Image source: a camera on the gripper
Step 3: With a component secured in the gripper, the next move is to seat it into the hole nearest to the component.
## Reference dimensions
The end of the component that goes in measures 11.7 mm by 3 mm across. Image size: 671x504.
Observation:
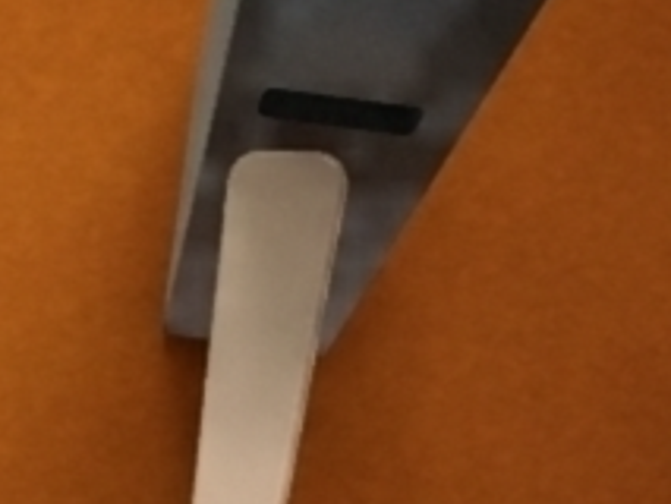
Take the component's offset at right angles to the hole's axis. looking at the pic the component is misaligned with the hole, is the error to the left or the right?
to the left
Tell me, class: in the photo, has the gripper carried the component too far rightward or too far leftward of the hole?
It has carried it too far leftward.
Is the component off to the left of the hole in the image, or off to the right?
It's off to the left.
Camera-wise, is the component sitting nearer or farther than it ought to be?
nearer
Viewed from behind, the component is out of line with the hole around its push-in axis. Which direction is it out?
Counterclockwise
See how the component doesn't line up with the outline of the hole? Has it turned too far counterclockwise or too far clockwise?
counterclockwise
